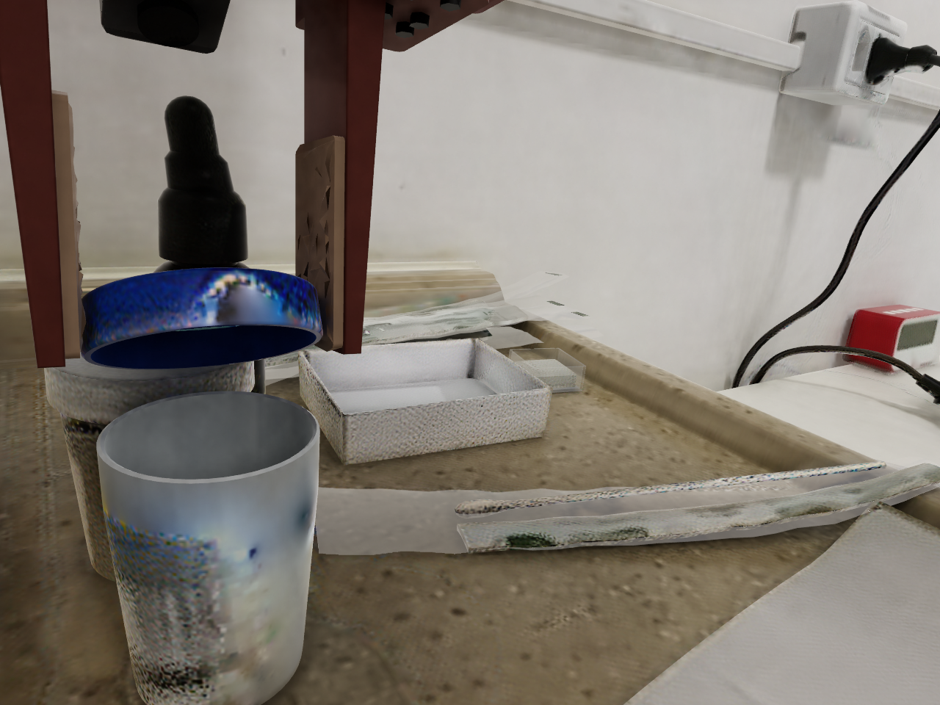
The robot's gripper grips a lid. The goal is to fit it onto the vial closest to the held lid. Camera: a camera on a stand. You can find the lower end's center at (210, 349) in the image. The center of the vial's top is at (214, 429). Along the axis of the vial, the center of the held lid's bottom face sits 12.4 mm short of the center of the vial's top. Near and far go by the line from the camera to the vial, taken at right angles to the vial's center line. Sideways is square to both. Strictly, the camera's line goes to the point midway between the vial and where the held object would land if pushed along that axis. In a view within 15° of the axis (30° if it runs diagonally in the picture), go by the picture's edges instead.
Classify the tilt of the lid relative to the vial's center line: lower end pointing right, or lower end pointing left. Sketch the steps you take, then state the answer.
Lower end at (210, 349)
10 mm back along its center line: (205, 295)
If it were straight, that would be at (208, 295)
The difference has a component of 3.9 px left
At about 6.01 px/mm, that's 3.9 / 6.01 = 0.6 mm
Its tail end leans asin(0.6 / 10) = 3° that way, so its lower end points right
=> right

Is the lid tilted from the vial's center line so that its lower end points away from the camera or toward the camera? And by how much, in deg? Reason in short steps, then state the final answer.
If it were straight, the lid would be seen about 71° from end-on
It's seen about 101° from end-on
Its tail end leans 101 - 71 = 30° away from the camera, so its lower end points toward the camera
=> 30° toward

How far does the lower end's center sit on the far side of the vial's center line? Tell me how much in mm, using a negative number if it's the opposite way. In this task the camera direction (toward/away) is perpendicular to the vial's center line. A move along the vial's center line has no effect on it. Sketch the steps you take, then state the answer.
Lower end at (210, 349), vial at (214, 429)
Gap along the axis ≈ 12.4 mm
Pushed straight on, it lands at (212, 411)
Its miss has a component of 17.2 px away from the camera
Scale that way ≈ 2.28 px/mm
Offset = 17.2 / 2.28 = 7.5 mm
=> 7.5
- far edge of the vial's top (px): (213, 390)
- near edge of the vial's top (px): (216, 480)
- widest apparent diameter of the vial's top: 224 px
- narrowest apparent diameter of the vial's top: 88 px
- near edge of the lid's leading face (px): (204, 325)
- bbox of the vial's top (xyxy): [97, 390, 320, 481]
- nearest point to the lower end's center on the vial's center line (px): (212, 363)
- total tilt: 29°
